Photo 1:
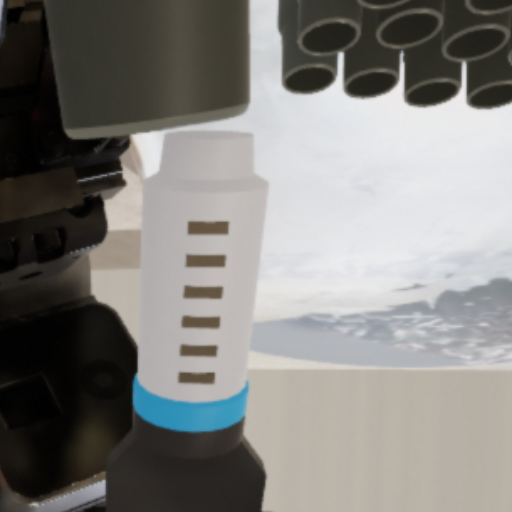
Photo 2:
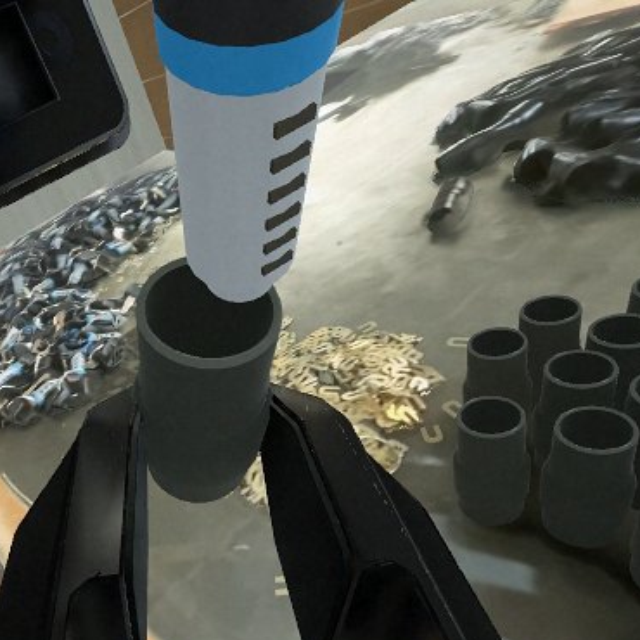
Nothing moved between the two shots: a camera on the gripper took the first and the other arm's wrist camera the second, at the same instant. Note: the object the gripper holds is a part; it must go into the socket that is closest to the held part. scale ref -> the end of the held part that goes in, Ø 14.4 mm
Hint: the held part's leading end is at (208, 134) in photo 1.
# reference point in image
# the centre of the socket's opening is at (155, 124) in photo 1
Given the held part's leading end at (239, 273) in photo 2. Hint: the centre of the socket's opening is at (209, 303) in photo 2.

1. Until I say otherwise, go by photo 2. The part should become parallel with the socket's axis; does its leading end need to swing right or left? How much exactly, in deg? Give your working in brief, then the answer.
Leading end at (239, 273)
30 mm back along its center line: (246, 42)
If it were straight, that would be at (276, 25)
The difference has a component of 28.3 px left
At about 11.29 px/mm, that's 28.3 / 11.29 = 2.5 mm
Its back end leans asin(2.5 / 30) = 5° that way, so its leading end points right
Answer: Left, 5 degrees
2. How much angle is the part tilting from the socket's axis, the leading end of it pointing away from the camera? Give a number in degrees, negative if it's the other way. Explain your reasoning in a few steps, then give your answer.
Leading end at (239, 273)
30 mm back along its center line: (246, 42)
If it were straight, that would be at (276, 25)
The difference has a component of 17.0 px toward the camera
At about 5.38 px/mm, that's 17.0 / 5.38 = 3.2 mm
Its back end leans asin(3.2 / 30) = 6° that way, so its leading end points away from the camera
Answer: 6
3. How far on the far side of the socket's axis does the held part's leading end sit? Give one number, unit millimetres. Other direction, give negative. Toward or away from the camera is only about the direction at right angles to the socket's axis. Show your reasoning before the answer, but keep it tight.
Photo 2: leading end at (239, 273), socket at (209, 303)
Photo 1: leading end at (208, 134), socket at (155, 124)
Let g be the gap along the axis, d the offset away from photo 2's camera, and s the offset to the right in photo 2
s ≈ 3.7 mm
In photo 2 it looks 4.5 mm out along the axis: 0.68 g + 0.73 d - 0.03 s = 4.5
In photo 1 it looks 1.8 mm out along the axis: 1.0 g + 0.04 d - 0.04 s = 1.8
Solving: g = 1.8 mm, d = 4.7 mm
Answer: 4.7
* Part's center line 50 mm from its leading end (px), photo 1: (182, 499)
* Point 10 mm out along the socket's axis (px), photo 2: (214, 247)
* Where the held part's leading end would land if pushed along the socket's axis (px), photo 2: (238, 282)
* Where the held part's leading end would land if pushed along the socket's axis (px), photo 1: (208, 116)
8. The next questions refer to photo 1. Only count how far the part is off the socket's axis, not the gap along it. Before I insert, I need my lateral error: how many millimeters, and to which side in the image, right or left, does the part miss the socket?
5.9 mm, right
